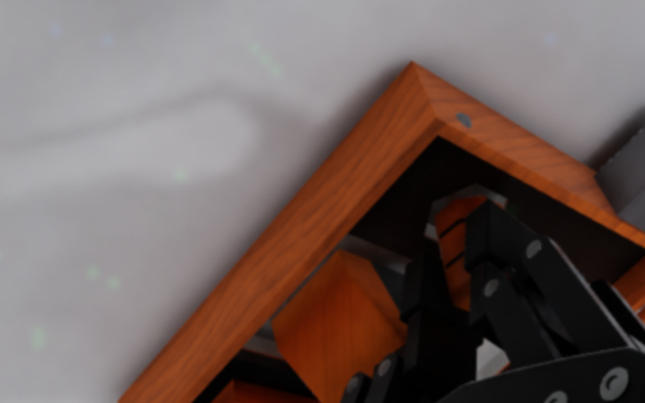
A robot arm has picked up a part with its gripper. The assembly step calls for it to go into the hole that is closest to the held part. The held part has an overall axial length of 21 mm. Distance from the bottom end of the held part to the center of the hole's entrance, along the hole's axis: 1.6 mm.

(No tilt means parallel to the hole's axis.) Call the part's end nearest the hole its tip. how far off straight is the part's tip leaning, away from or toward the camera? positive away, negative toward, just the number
-4°
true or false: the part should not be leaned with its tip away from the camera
false
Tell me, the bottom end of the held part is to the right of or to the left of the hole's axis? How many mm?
1 mm right
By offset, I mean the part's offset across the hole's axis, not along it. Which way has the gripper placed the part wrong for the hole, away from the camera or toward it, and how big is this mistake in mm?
Toward the camera, 2 mm.
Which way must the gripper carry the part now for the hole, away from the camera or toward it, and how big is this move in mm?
Away from the camera, 2 mm.
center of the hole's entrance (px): [466, 218]
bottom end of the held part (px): [468, 217]
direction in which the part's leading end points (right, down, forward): [-0.18, -0.75, 0.64]
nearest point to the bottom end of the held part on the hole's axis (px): [468, 223]
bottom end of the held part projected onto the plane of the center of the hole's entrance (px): [466, 212]
